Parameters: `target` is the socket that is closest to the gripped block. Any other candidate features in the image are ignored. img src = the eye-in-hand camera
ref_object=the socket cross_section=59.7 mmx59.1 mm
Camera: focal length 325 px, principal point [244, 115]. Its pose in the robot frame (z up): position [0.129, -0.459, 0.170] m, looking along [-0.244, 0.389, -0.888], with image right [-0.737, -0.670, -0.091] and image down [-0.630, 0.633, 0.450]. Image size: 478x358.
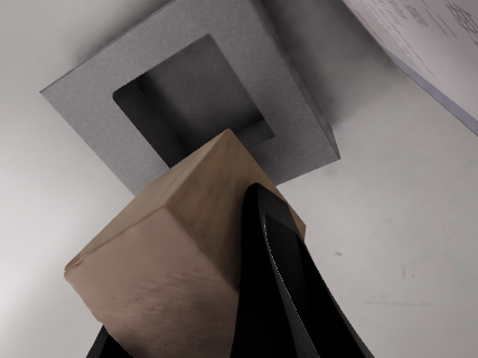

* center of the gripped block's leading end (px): [222, 204]
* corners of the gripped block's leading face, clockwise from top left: [145, 185], [229, 126], [307, 225], [215, 268]
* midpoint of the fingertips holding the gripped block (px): [205, 229]
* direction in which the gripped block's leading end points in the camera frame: [0.26, -0.32, 0.91]
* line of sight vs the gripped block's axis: 39°
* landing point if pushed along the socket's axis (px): [227, 179]
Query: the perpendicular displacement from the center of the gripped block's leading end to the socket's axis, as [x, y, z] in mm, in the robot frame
[37.6, -17.4, 0.0]
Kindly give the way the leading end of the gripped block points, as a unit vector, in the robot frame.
[-0.21, -0.02, -0.98]
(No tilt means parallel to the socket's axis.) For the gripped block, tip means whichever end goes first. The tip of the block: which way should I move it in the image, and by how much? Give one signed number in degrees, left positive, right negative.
11°
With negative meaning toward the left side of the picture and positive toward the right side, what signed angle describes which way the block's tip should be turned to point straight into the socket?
-11°
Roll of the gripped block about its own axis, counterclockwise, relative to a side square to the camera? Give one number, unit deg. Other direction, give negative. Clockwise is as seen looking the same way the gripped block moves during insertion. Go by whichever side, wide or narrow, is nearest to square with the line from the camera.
-25
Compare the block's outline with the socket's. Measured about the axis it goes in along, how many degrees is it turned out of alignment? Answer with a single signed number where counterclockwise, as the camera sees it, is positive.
+9 degrees
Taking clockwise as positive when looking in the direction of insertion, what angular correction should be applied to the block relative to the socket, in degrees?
9°
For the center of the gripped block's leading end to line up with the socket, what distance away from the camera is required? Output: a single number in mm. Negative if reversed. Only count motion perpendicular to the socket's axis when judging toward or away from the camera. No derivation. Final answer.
-31.3
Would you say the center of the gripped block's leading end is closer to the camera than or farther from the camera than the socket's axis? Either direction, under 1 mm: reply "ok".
farther
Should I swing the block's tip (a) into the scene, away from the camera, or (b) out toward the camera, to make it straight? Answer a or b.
b
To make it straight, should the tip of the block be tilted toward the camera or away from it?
The tip should be tilted 4° toward the camera.
